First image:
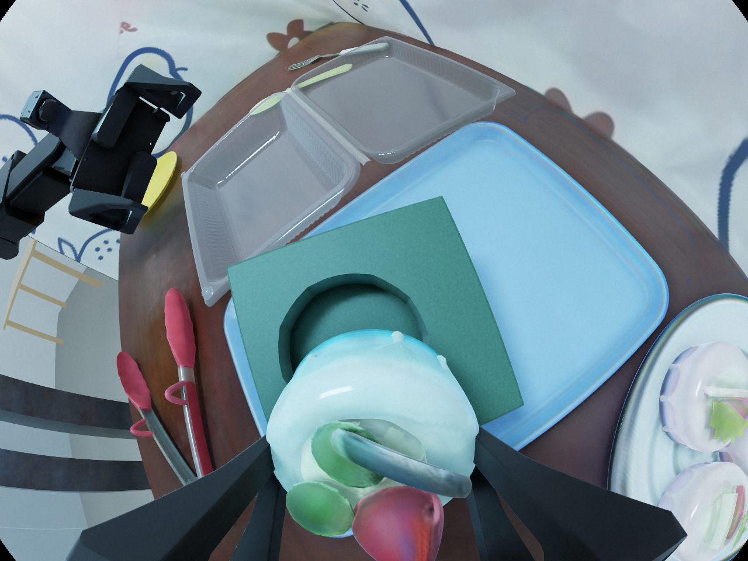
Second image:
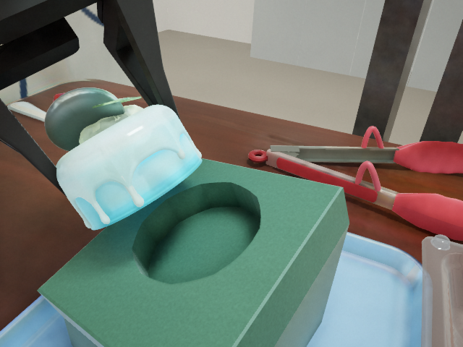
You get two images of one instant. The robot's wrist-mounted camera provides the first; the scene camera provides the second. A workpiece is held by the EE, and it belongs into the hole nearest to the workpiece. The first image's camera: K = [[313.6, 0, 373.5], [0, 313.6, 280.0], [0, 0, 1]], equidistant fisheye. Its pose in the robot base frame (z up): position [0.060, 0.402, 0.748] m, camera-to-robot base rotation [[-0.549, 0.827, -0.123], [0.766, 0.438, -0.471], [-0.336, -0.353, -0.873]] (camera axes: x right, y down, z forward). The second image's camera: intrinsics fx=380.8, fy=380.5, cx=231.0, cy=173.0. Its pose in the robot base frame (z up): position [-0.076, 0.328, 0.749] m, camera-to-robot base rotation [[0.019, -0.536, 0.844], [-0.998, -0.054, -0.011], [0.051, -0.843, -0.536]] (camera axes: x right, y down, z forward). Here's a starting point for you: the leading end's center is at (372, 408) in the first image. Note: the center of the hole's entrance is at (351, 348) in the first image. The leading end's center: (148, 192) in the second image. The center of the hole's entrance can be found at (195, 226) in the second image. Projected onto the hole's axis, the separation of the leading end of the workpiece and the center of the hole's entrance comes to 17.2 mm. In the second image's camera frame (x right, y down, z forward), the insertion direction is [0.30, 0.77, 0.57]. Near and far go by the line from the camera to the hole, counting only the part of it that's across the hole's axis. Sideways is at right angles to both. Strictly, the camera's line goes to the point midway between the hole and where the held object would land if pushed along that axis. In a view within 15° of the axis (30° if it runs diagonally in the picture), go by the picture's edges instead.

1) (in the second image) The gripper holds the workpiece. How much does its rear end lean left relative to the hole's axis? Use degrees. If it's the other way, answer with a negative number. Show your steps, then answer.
Leading end at (148, 192)
50 mm back along its center line: (93, 108)
If it were straight, that would be at (101, 110)
The difference has a component of 8.0 px left
At about 2.17 px/mm, that's 8.0 / 2.17 = 3.7 mm
Its rear end leans asin(3.7 / 50) = 4° that way, so its leading end points right
=> 4
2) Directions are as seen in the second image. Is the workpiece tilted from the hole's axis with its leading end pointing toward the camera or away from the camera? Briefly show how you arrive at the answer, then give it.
If it were straight, the workpiece would be seen about 58° from end-on
It's seen about 82° from end-on
Its rear end leans 82 - 58 = 24° away from the camera, so its leading end points toward the camera
=> toward
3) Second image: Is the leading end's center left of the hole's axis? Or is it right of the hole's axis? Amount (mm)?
left, 13.1 mm
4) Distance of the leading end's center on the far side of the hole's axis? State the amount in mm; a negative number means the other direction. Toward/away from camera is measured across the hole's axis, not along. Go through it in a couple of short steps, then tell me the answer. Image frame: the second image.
Leading end at (148, 192), hole at (195, 226)
Gap along the axis ≈ 17.2 mm
Pushed straight in, it lands at (161, 215)
Its miss has a component of 26.0 px away from the camera
Scale that way ≈ 1.15 px/mm
Offset = 26.0 / 1.15 = 22.6 mm
=> 22.6
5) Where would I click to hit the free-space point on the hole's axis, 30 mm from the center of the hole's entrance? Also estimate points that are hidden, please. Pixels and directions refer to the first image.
(345, 345)
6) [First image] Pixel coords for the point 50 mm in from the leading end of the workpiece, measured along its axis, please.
(373, 508)
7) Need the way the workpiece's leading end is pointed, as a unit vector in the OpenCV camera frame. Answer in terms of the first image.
[0.00, -0.17, 0.99]
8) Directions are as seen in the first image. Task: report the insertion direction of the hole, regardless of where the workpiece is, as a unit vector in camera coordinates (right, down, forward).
[0.01, 0.24, 0.97]
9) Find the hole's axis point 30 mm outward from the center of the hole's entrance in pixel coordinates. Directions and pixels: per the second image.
(173, 181)
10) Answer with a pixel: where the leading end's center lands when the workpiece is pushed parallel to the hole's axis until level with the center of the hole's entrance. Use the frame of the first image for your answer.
(373, 402)
